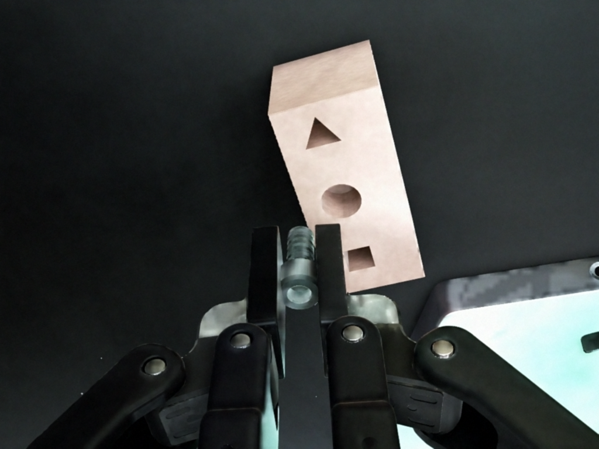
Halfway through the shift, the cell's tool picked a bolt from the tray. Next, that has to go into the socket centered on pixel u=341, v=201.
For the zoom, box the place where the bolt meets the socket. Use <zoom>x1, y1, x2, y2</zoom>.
<zoom>180, 130, 390, 340</zoom>
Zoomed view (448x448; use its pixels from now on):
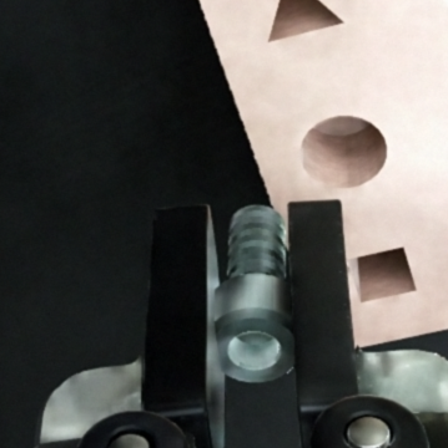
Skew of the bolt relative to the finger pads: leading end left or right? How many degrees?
2 deg right
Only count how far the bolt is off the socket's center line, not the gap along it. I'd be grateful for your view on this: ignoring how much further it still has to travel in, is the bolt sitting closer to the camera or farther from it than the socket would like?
closer
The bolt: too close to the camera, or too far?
Too close
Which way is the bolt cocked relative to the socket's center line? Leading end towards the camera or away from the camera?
Towards
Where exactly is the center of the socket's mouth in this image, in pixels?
[343, 152]
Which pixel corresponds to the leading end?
[257, 227]
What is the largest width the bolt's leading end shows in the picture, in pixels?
56
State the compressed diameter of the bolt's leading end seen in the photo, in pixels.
44
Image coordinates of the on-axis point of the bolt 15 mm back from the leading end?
[255, 298]
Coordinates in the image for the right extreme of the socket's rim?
[387, 151]
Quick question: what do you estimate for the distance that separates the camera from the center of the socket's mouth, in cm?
21.0 cm
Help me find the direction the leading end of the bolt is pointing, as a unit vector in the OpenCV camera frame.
[0.02, -0.61, 0.80]
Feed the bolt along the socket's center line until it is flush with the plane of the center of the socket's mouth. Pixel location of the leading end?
[258, 147]
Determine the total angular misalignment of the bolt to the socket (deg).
2
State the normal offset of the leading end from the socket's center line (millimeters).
12.8
